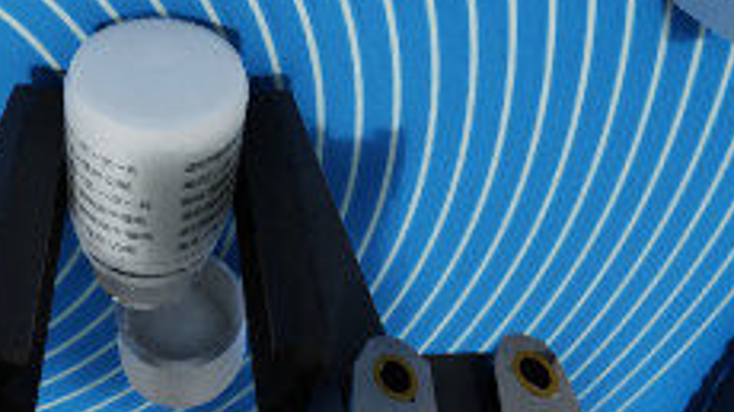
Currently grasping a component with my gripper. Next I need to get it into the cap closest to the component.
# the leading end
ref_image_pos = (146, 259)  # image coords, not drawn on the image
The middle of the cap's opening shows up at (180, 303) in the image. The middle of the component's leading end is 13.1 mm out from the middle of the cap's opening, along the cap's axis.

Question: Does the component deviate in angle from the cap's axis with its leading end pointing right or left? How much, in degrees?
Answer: 5.4° left

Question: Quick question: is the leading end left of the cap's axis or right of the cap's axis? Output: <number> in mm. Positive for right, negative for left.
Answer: -7.3

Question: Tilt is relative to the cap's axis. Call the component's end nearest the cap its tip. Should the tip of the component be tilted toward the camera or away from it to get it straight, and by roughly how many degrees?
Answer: Toward the camera, 4.7°

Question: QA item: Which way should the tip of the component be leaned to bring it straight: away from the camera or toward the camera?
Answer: The tip should be leaned 4.7° toward the camera.
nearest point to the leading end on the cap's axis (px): (178, 265)
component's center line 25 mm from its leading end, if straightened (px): (140, 178)
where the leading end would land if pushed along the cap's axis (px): (150, 297)
